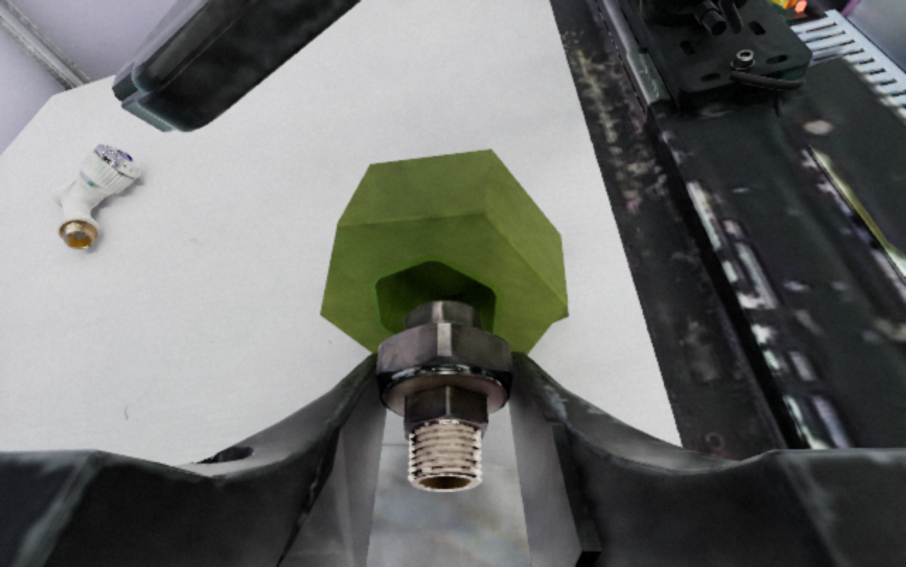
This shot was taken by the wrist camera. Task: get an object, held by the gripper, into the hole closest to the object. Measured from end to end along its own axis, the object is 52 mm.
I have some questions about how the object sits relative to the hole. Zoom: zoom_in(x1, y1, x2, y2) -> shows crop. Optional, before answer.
zoom_in(320, 220, 650, 550)
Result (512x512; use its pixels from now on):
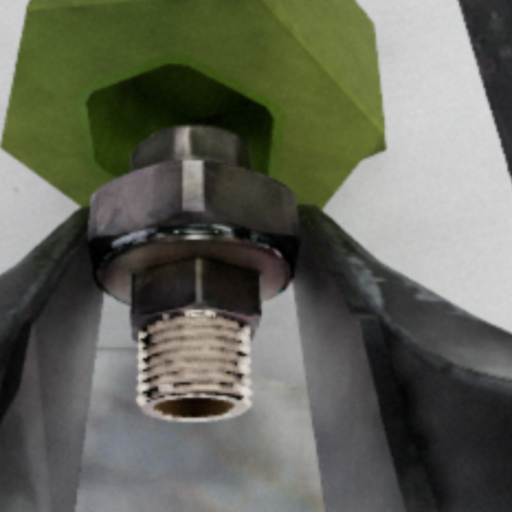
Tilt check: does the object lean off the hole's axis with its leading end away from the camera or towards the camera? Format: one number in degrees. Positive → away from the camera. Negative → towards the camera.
-8
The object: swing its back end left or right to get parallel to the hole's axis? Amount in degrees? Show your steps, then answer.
Leading end at [193, 156]
50 mm back along its center line: [194, 399]
If it were straight, that would be at [152, 380]
The difference has a component of 46.2 px right
At about 5.92 px/mm, that's 46.2 / 5.92 = 7.8 mm
Its back end leans asin(7.8 / 50) = 9° that way, so its leading end points left
=> left, 9°
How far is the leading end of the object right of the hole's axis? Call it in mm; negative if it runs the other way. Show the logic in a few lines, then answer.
Leading end at [193, 156], hole at [179, 141]
Gap along the axis ≈ 4.6 mm
Pushed straight in, it lands at [196, 141]
Its miss has a component of 16.4 px right
Scale that way ≈ 4.44 px/mm
Offset = 16.4 / 4.44 = 3.7 mm
=> 3.7
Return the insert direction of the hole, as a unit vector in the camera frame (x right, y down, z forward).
[0.12, -0.67, 0.73]
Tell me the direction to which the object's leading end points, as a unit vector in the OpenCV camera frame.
[-0.01, -0.79, 0.62]
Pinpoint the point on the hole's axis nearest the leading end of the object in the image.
[176, 156]
